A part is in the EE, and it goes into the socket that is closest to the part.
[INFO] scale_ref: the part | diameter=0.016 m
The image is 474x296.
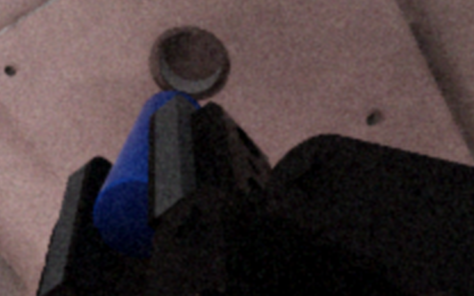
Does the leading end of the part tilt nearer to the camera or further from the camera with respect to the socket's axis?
further

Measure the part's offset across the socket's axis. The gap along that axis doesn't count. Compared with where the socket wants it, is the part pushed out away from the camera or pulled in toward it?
Pushed out

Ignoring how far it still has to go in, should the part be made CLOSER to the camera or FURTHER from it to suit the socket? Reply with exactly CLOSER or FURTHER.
CLOSER

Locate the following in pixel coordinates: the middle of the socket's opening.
(189, 65)

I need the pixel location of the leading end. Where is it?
(172, 121)

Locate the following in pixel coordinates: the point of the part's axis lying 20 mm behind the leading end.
(161, 153)

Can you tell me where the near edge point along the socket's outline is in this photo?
(198, 37)

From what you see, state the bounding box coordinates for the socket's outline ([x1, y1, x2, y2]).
[159, 36, 220, 93]

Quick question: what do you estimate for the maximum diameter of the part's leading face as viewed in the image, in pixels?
67 px

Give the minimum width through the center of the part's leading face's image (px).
61 px

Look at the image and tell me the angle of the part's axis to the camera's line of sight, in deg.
21°

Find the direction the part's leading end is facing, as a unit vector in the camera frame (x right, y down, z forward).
[0.10, -0.35, 0.93]

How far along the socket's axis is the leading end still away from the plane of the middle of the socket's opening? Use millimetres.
27 mm

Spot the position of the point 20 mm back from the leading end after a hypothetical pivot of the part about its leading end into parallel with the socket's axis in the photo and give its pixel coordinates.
(159, 164)

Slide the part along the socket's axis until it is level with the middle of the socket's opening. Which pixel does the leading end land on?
(186, 76)
